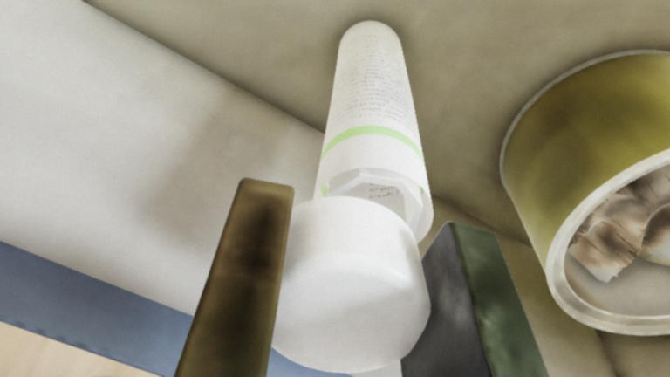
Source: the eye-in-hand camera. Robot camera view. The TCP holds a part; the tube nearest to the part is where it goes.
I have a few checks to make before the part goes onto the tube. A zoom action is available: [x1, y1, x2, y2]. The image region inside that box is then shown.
[200, 57, 520, 377]
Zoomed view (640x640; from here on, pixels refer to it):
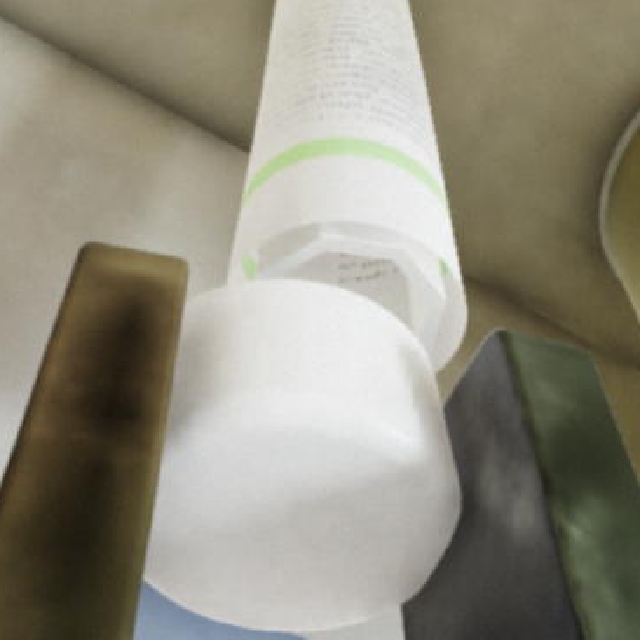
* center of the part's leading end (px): (284, 398)
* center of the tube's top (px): (344, 318)
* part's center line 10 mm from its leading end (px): (285, 493)
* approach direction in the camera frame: [0.06, -0.60, 0.80]
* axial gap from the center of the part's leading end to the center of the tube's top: 14.3 mm
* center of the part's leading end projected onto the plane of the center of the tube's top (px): (291, 288)

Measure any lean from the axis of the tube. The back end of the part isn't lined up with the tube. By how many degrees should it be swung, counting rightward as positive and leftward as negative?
-3°

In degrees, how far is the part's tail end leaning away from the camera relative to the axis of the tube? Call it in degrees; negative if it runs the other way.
-4

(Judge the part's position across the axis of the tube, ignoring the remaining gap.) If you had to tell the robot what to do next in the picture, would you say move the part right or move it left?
I'd say move it right.

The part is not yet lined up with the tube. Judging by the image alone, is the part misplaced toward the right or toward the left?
Toward the left

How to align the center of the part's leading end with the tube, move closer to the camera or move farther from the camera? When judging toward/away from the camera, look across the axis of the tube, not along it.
farther

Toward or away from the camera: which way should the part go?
Away from the camera
